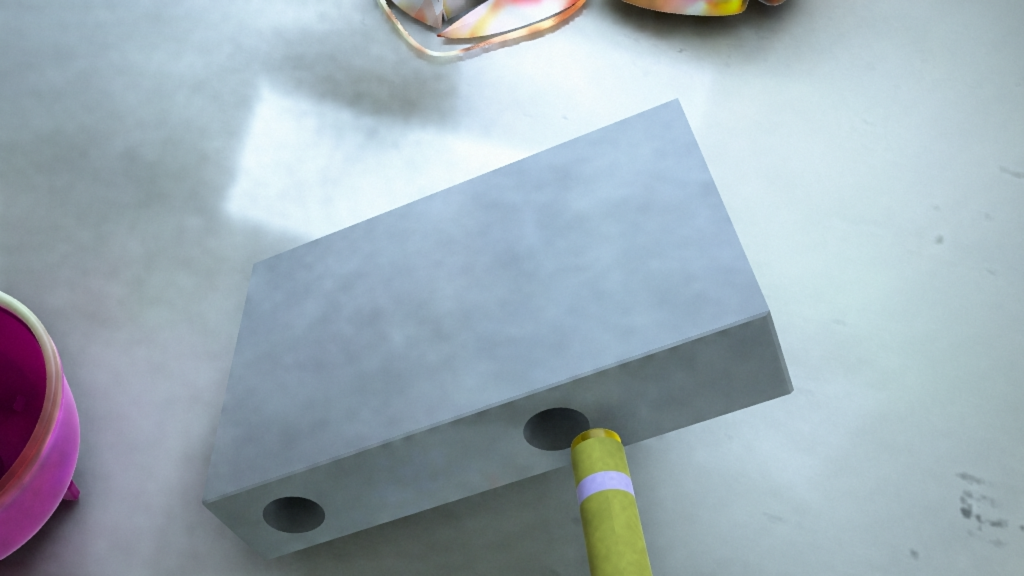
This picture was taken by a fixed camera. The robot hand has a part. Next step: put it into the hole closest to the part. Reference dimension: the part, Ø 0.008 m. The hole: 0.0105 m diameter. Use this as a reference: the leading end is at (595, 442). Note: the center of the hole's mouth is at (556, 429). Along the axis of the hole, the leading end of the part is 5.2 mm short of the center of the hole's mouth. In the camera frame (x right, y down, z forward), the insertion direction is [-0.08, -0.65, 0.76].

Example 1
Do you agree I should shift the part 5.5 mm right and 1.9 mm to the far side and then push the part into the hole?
No. That move goes the wrong way. Shift the part 5.5 mm left and 1.9 mm to the far side. Then push it straight in.
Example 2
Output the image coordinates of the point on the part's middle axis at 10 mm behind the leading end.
(606, 498)
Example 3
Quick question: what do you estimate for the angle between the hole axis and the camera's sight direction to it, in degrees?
50°
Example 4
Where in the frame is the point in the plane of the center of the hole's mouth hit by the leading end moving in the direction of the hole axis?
(590, 416)
